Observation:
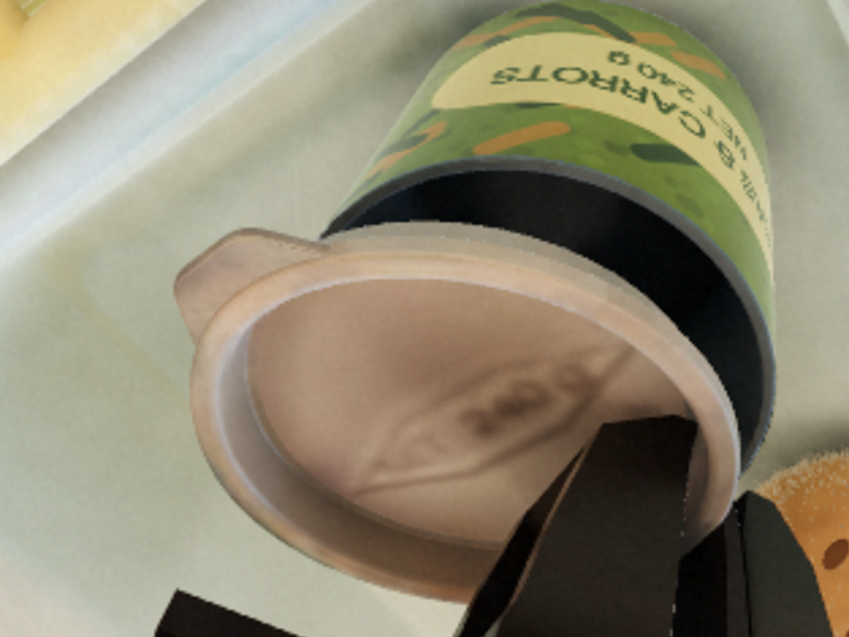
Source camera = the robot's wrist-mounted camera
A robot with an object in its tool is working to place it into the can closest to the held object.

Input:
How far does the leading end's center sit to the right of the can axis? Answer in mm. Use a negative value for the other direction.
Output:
-5.4
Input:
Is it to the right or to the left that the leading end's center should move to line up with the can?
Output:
Right
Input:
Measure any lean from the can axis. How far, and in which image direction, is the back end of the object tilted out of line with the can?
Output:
6° to the right
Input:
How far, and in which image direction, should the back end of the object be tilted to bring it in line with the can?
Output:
6° to the left
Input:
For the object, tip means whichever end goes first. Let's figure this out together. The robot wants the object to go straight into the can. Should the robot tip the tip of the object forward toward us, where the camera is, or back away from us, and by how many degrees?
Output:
Back away from us, 8 degrees.
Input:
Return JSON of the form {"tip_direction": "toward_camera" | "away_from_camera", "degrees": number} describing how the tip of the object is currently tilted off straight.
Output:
{"tip_direction": "toward_camera", "degrees": 8}
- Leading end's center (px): (472, 408)
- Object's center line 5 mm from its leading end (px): (466, 439)
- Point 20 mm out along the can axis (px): (493, 493)
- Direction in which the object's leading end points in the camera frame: [0.10, -0.75, 0.66]
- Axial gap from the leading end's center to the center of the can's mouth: 6.7 mm
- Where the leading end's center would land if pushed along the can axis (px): (483, 375)
